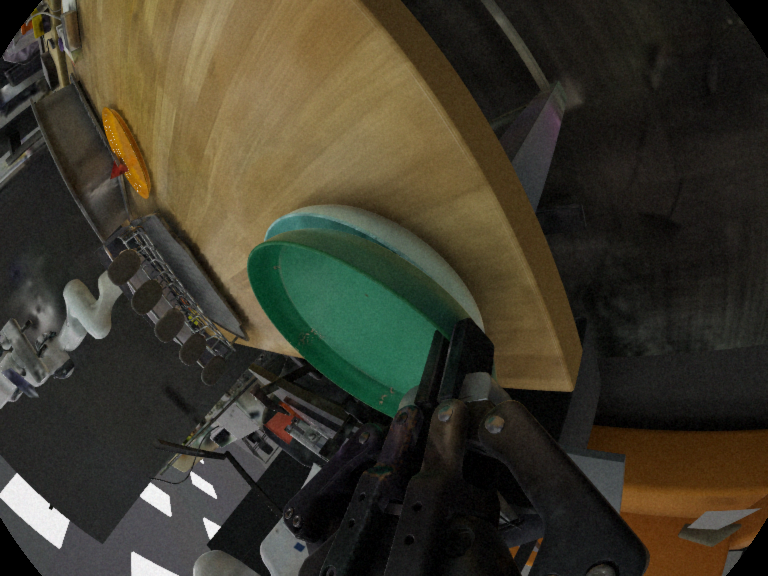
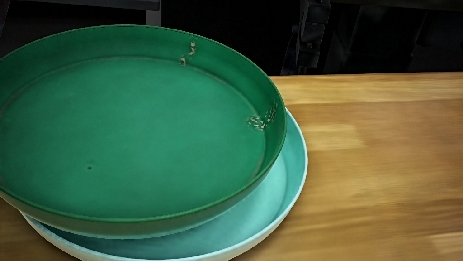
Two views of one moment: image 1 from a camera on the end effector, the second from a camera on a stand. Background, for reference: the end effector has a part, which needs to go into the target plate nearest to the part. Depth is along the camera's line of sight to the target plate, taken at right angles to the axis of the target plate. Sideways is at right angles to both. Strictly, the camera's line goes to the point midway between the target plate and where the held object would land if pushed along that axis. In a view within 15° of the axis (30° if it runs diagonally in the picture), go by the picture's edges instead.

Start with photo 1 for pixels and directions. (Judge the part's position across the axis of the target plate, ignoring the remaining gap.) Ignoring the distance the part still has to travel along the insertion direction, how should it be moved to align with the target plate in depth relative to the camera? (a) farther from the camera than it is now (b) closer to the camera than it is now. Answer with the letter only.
a
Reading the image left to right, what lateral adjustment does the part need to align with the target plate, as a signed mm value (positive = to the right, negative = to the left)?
-11 mm
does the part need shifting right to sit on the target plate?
no
